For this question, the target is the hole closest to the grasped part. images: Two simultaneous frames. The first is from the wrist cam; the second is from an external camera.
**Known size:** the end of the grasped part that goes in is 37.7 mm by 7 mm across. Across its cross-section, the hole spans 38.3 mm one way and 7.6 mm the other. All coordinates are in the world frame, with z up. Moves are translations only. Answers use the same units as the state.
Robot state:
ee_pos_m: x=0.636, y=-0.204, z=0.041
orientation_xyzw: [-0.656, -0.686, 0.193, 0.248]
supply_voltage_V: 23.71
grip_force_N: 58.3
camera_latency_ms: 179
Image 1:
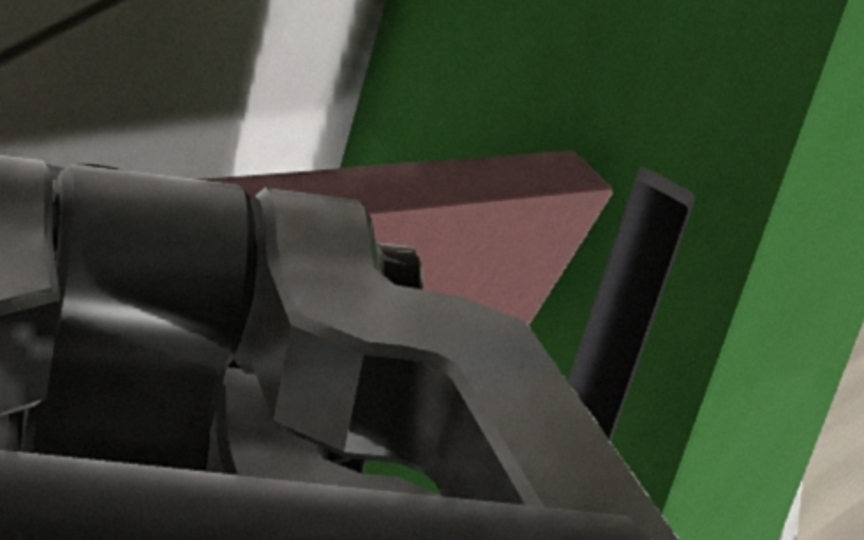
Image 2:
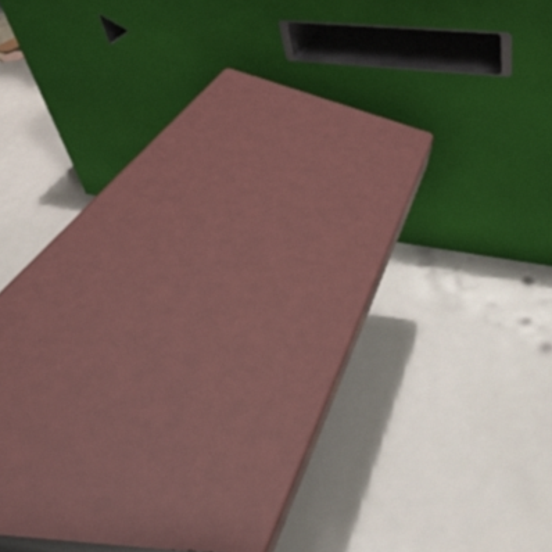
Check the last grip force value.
58.3 N

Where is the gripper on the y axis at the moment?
-0.204 m
